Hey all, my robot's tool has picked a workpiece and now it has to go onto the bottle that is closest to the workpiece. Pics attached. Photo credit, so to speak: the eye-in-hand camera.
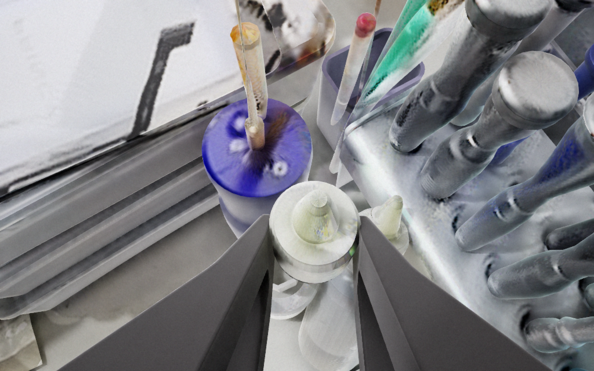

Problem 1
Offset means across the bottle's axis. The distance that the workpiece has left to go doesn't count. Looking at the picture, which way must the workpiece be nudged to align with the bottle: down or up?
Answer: Down
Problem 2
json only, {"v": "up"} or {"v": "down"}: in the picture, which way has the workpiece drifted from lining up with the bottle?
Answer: {"v": "up"}
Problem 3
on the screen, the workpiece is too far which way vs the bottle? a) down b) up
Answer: b
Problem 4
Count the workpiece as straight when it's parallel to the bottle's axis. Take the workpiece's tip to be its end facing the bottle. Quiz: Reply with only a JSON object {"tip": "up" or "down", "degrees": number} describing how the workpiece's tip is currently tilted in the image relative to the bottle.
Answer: {"tip": "down", "degrees": 5}
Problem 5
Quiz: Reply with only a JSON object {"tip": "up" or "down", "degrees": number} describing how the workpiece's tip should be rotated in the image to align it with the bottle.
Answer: {"tip": "up", "degrees": 5}
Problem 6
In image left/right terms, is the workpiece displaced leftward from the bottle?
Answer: No
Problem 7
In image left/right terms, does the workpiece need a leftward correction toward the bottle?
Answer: Yes
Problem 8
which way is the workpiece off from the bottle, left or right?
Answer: right
